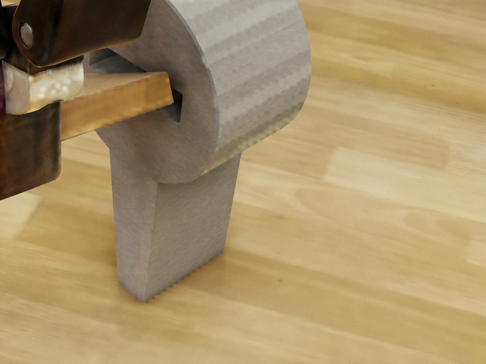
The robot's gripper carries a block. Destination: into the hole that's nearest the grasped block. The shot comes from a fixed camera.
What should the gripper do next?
Swing the block's back end 7° down in the image and 4° away from the camera, pivoting on its leading end. Roll it 27° clockwise, as seen from its back end. Move the block 1.4 mm up in the image and 2.8 mm away from the camera. Then slide it straight in.
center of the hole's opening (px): [134, 79]
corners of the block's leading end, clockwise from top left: [87, 72], [171, 70], [177, 103], [94, 102]
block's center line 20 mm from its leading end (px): [78, 102]
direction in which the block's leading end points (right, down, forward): [0.68, -0.29, 0.67]
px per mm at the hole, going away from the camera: 1.8
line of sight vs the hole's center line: 55°
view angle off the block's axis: 52°
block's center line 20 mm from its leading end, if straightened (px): [79, 111]
